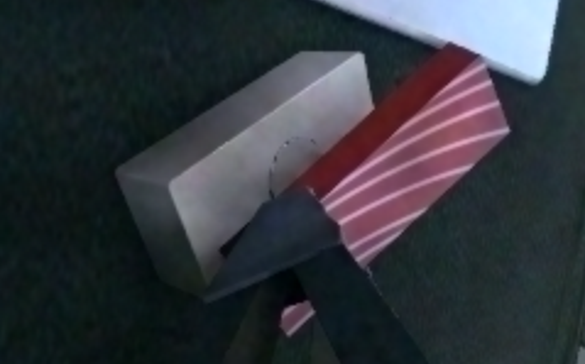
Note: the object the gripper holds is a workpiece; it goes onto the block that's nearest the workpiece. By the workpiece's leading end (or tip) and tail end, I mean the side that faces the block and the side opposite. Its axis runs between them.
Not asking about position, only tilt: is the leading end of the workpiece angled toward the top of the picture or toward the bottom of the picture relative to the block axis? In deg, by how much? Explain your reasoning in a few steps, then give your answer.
Leading end at (359,177)
10 mm back along its center line: (385,192)
If it were straight, that would be at (393,183)
The difference has a component of 10.4 px toward the bottom of the picture
At about 4.36 px/mm, that's 10.4 / 4.36 = 2.4 mm
Its tail end leans asin(2.4 / 10) = 14° that way, so its leading end points toward the top of the picture
Answer: 14° up

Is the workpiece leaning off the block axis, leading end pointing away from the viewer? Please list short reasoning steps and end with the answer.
Leading end at (359,177)
10 mm back along its center line: (385,192)
If it were straight, that would be at (393,183)
The difference has a component of 4.1 px toward the viewer
At about 2.58 px/mm, that's 4.1 / 2.58 = 1.6 mm
Its tail end leans asin(1.6 / 10) = 9° that way, so its leading end points away from the viewer
Answer: yes

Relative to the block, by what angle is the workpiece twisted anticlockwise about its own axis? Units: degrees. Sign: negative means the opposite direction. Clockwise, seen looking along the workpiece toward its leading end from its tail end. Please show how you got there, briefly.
Across its leading end, its midline runs from (244,282) to (465,79)
Matched to the block, that would run from (225,247) to (473,116)
So it's rolled about 18° anticlockwise
Answer: 18

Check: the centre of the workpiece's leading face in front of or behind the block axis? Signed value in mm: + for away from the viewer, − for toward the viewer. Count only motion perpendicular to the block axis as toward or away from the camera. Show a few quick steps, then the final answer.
Leading end at (359,177), block at (296,173)
Gap along the axis ≈ 17.7 mm
Pushed straight on, it lands at (306,167)
Its miss has a component of 8.4 px away from the viewer
Scale that way ≈ 2.67 px/mm
Offset = 8.4 / 2.67 = 3.1 mm
Answer: 3.1
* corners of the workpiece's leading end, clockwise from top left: (217,249), (451,39), (479,115), (268,312)
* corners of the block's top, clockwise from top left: (165,177), (364,50), (390,170), (218,312)
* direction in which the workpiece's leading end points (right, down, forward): [-0.52, -0.38, 0.76]
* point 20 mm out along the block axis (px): (357,184)
